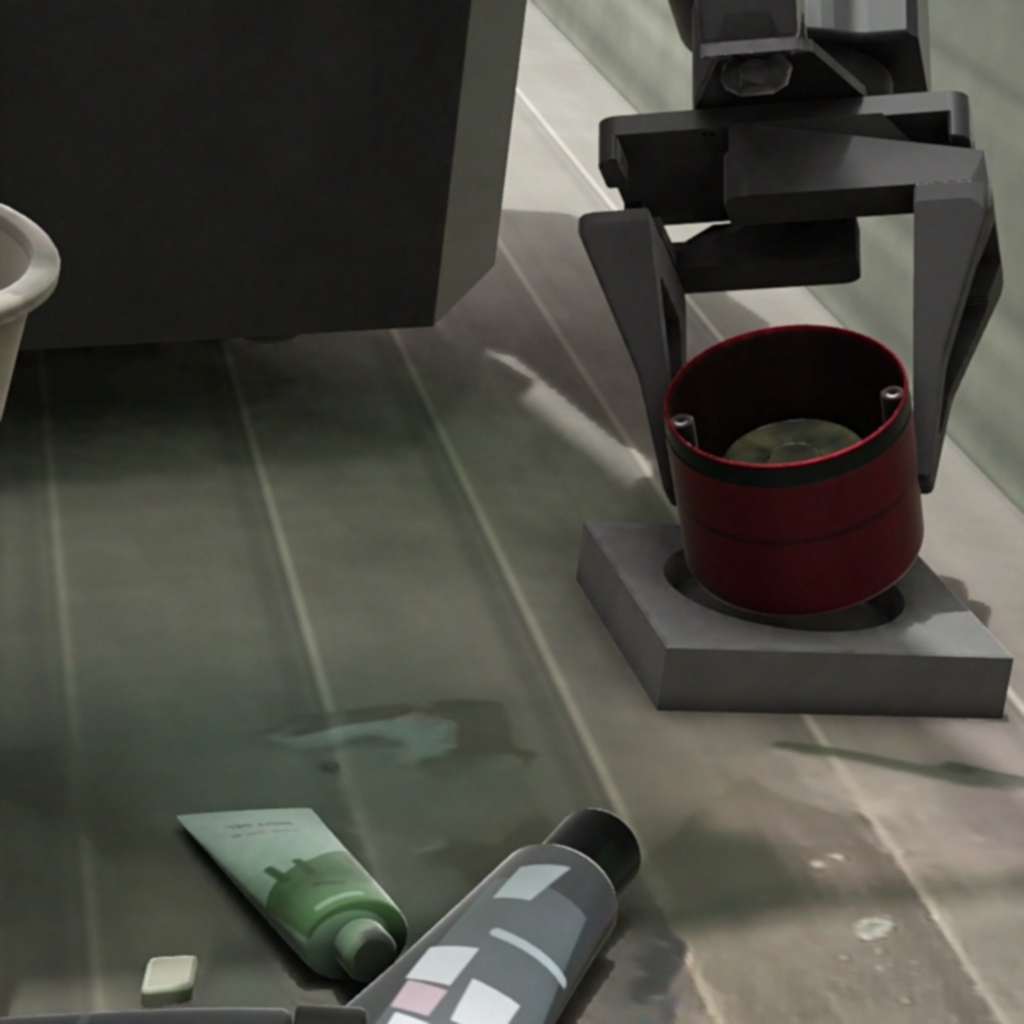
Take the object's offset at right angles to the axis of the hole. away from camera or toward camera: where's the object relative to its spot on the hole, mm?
toward camera, 1 mm
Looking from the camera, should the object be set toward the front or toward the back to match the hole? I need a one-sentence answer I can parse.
It should be set toward the back.
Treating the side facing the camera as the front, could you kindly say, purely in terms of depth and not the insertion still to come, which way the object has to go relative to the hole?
Toward the back
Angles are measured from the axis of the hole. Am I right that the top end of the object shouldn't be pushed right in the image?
No
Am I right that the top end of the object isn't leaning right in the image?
Yes
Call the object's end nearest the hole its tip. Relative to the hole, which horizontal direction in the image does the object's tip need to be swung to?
Left
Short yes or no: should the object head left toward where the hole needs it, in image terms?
Yes
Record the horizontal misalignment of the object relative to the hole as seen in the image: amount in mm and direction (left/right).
4 mm right
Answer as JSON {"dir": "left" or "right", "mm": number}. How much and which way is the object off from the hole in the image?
{"dir": "right", "mm": 4}
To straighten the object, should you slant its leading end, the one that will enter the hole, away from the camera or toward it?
toward
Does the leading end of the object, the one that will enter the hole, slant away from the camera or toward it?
away
